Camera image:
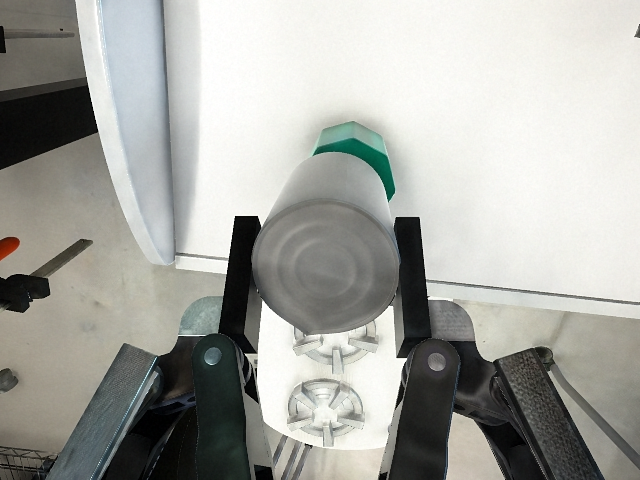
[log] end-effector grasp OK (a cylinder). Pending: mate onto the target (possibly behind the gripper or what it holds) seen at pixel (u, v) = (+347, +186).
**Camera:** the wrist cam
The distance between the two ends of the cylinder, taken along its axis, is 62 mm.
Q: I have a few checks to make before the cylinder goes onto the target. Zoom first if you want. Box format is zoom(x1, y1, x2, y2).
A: zoom(170, 40, 440, 310)
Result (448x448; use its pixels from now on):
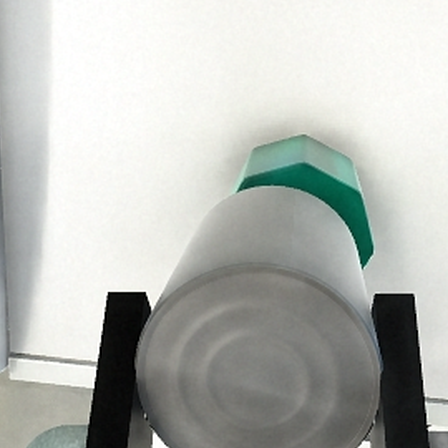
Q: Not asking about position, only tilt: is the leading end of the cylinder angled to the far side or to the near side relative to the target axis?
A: Far side
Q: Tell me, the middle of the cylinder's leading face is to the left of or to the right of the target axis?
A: Left
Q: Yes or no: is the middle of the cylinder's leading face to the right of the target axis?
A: No
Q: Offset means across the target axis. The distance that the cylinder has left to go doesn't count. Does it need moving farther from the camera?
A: No.
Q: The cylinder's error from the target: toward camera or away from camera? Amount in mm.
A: Away from camera, 5 mm.
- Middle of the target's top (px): (294, 243)
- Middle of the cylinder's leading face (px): (272, 270)
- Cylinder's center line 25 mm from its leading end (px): (267, 307)
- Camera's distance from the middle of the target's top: 19.2 cm
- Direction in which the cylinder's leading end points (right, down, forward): [0.07, -0.39, 0.92]
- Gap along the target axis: 9 mm
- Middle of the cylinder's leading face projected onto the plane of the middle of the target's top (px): (273, 259)
